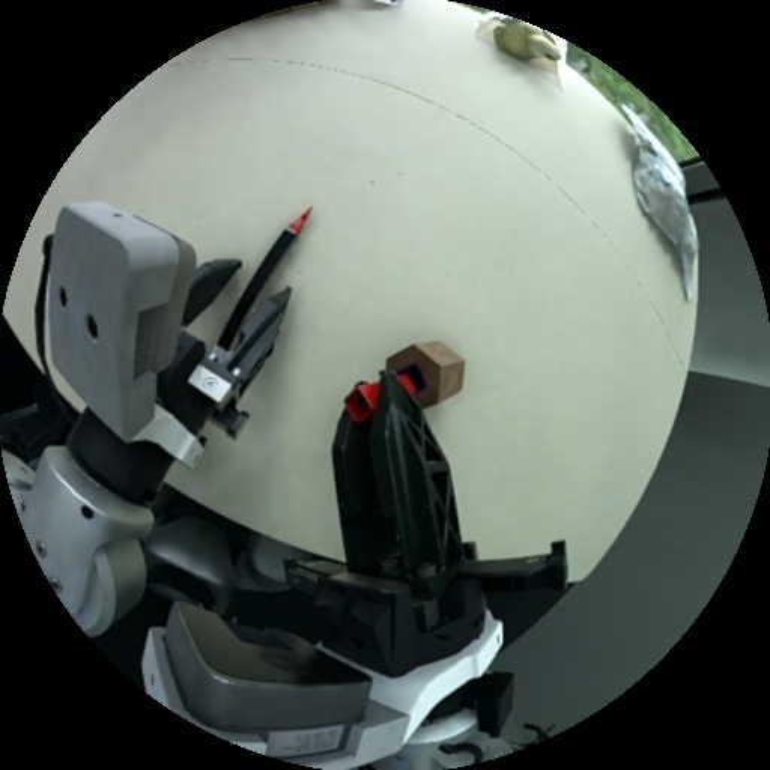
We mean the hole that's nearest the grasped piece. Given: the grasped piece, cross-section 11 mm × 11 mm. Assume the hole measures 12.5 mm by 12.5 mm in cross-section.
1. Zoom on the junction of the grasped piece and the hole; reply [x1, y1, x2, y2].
[340, 320, 500, 480]
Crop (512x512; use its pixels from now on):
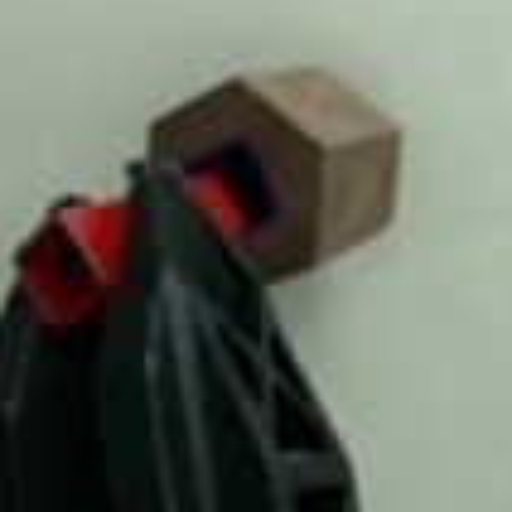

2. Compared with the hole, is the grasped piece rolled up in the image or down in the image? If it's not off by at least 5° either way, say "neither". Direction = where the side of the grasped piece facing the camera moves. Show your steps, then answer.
Across its leading end, its midline runs from (190, 188) to (226, 246)
Matched to the hole, that would run from (194, 185) to (221, 248)
So it's rolled about 11° up in the image
Final answer: Up

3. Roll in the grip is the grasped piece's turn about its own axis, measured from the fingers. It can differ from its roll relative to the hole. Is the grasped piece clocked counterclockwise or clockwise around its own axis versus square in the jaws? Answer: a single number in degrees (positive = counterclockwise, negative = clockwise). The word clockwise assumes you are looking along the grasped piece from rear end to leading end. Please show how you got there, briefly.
Across its leading end, its midline runs from (190, 188) to (226, 246)
Square in the fingers, that would run from (195, 185) to (220, 248)
So it's rolled about 12° counterclockwise
Final answer: 12

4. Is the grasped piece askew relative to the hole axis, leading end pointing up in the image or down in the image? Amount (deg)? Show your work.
Leading end at (208, 217)
30 mm back along its center line: (82, 262)
If it were straight, that would be at (80, 259)
The difference has a component of 3.9 px down in the image
At about 8.48 px/mm, that's 3.9 / 8.48 = 0.5 mm
Its rear end leans asin(0.5 / 30) = 1° that way, so its leading end points up in the image
Final answer: Up, 1°

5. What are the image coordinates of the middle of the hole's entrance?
(228, 192)

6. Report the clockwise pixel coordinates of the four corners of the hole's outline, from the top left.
(182, 169), (245, 139), (276, 216), (211, 243)

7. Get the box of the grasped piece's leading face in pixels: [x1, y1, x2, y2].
[167, 169, 251, 262]

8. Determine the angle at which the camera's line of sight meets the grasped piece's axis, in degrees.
32°

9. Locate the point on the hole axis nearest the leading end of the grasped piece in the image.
(204, 199)
